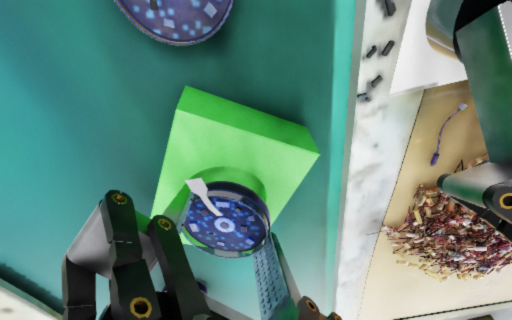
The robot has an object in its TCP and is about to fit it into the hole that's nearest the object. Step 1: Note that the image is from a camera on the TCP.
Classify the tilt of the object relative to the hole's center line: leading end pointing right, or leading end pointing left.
right
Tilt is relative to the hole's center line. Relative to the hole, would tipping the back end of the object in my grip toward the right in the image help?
Yes
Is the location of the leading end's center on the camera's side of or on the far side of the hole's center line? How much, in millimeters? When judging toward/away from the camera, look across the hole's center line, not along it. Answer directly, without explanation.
3.5 mm to the far side
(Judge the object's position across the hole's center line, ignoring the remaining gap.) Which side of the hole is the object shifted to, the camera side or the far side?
The far side, 3.5 mm.
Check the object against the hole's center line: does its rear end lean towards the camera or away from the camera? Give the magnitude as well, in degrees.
3° towards
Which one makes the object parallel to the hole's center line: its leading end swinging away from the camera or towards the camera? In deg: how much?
3° towards
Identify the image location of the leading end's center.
(229, 210)
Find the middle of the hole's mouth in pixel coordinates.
(224, 199)
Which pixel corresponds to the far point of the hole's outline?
(224, 226)
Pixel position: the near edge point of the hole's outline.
(224, 166)
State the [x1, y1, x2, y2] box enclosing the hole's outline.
[180, 166, 266, 226]
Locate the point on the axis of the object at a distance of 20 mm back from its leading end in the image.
(223, 230)
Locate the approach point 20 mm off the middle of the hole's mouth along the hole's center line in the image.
(224, 219)
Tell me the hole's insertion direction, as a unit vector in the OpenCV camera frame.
[-0.09, -0.61, 0.79]
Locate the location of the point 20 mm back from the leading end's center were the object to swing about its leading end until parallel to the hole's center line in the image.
(229, 231)
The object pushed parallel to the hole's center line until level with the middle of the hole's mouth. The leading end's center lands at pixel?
(229, 202)
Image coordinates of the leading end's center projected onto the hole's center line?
(224, 207)
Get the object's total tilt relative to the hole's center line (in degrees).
13
